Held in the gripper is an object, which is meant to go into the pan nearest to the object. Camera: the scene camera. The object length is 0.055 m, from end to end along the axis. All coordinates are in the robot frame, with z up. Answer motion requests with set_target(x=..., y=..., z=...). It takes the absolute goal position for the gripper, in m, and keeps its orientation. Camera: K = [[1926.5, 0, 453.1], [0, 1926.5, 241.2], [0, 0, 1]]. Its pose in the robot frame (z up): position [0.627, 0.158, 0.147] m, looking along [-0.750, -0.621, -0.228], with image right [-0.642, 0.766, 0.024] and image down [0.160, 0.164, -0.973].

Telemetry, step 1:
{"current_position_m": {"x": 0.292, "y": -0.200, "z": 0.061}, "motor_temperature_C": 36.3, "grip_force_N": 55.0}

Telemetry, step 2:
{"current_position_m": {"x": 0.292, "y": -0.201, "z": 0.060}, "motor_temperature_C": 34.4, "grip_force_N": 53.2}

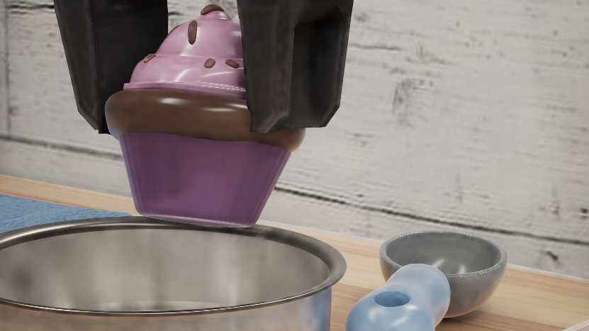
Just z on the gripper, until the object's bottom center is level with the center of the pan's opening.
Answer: set_target(x=0.292, y=-0.201, z=0.050)

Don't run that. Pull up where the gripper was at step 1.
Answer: {"x": 0.292, "y": -0.200, "z": 0.061}

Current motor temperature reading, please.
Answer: 34.4 C

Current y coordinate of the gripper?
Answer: -0.201 m
